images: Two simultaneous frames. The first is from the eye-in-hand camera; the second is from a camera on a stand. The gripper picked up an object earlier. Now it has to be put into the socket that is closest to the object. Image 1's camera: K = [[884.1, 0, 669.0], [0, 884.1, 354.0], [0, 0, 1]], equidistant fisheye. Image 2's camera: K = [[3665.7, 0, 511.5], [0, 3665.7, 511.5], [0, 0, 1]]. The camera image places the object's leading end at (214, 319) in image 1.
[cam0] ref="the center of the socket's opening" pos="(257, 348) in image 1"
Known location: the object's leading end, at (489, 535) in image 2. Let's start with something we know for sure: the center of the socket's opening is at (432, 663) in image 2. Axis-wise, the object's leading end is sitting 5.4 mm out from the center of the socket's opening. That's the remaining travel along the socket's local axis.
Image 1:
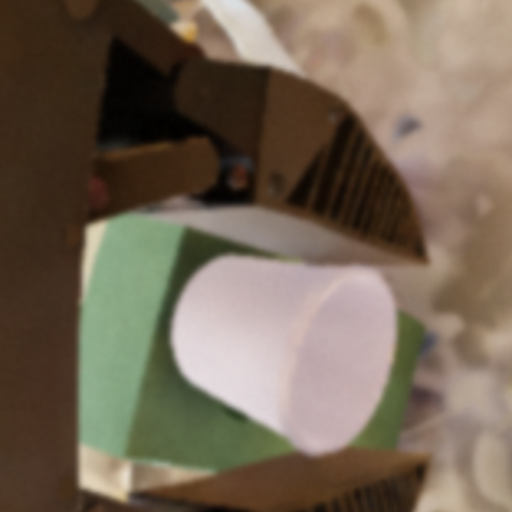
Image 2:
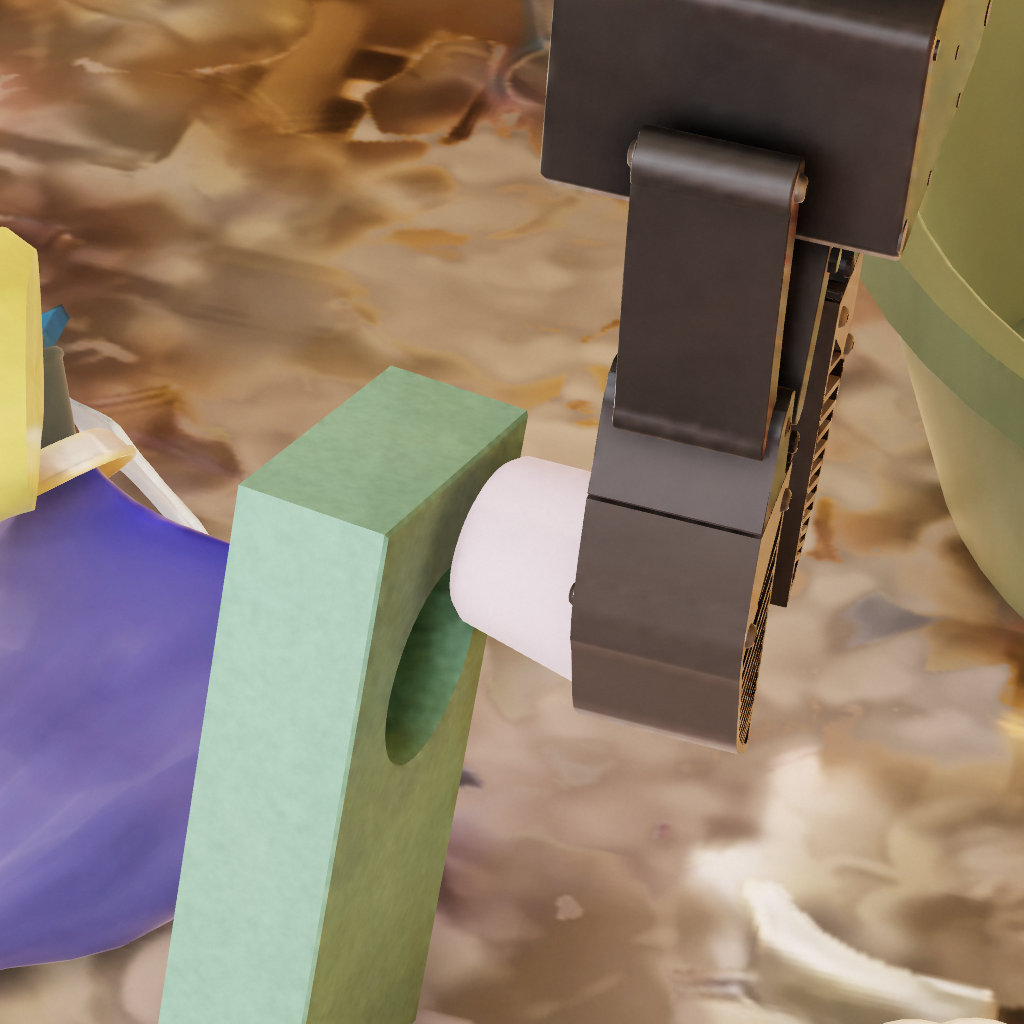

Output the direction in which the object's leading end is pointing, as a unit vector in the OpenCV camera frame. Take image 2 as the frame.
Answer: [-0.87, -0.34, 0.34]

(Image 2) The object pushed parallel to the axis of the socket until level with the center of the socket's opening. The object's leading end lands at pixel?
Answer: (461, 526)

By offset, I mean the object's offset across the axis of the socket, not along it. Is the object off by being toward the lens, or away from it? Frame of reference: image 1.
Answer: Toward the lens, 25.8 mm.

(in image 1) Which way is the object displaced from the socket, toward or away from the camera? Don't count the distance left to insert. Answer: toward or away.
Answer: toward

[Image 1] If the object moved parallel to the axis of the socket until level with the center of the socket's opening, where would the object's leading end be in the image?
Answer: (197, 315)

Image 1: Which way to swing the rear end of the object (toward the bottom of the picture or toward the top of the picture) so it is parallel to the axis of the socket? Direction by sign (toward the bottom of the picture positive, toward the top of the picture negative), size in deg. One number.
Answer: -5

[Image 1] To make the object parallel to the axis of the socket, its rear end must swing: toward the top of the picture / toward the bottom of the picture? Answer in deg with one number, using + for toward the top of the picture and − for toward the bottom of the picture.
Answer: 5

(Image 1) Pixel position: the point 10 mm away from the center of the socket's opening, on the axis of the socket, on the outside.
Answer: (288, 355)

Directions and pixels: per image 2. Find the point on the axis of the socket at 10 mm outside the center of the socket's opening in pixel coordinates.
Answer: (484, 681)

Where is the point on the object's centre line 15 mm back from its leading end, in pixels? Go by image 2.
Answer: (567, 566)

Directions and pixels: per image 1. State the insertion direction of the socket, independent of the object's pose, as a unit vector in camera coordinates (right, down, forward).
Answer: [-0.97, -0.18, 0.19]

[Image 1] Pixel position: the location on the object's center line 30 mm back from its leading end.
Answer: (316, 353)
